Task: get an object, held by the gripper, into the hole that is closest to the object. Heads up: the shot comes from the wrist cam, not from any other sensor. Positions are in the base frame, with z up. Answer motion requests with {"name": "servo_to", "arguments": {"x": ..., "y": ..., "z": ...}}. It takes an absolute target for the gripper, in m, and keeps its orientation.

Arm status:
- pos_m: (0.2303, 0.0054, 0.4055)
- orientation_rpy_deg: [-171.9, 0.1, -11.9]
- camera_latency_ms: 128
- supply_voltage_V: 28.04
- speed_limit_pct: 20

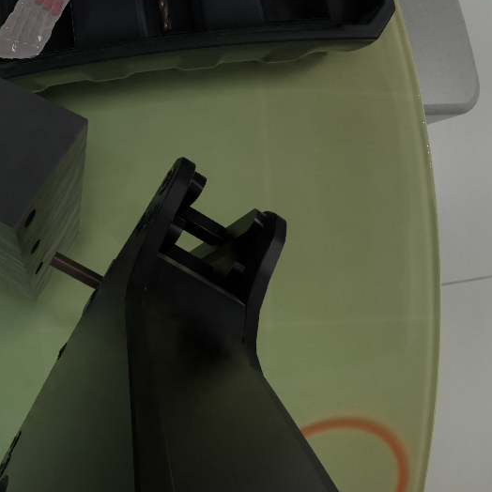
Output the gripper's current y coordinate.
0.0054 m
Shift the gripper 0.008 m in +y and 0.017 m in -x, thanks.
{"name": "servo_to", "arguments": {"x": 0.2133, "y": 0.0134, "z": 0.4055}}
